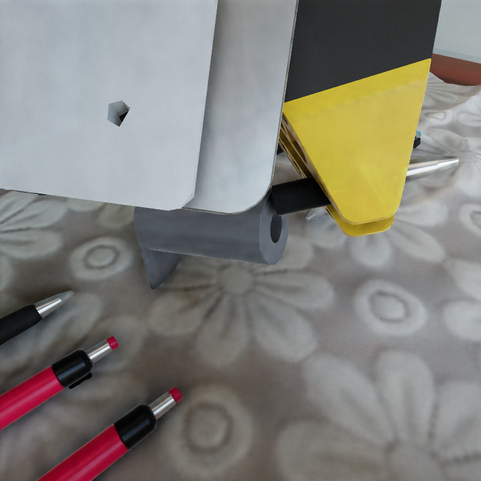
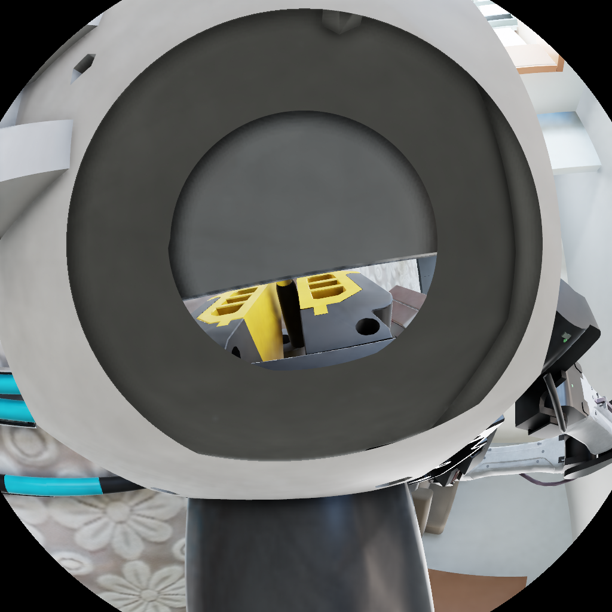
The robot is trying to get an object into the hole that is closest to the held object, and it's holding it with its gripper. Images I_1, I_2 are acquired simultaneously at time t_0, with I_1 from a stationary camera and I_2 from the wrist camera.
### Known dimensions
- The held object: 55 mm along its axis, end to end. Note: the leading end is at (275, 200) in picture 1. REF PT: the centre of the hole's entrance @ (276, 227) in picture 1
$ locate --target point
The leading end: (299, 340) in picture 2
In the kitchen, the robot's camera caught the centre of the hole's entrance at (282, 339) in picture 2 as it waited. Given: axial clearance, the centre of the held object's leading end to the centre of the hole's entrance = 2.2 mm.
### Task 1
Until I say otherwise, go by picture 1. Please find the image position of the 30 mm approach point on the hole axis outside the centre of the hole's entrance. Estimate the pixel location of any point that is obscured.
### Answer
(362, 233)
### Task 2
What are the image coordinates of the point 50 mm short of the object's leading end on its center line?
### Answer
(437, 164)
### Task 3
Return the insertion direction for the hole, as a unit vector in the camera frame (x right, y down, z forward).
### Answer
[-0.89, -0.09, 0.45]
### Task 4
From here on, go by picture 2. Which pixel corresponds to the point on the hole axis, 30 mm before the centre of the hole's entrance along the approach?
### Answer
(276, 290)
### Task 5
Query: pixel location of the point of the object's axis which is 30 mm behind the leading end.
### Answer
(288, 298)
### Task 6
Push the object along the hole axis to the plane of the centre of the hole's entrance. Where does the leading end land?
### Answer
(299, 344)
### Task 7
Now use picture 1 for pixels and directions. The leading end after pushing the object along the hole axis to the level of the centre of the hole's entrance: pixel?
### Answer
(269, 200)
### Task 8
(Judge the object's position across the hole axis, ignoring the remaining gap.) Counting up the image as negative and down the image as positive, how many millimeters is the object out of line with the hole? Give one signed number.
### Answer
-9 mm
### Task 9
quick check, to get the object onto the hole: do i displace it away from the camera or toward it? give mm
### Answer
away from the camera, 8 mm
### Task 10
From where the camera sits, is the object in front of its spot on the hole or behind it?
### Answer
in front
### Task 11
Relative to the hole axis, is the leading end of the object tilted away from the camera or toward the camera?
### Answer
Toward
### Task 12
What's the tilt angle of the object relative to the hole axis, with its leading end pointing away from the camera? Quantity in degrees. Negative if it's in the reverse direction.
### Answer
-11
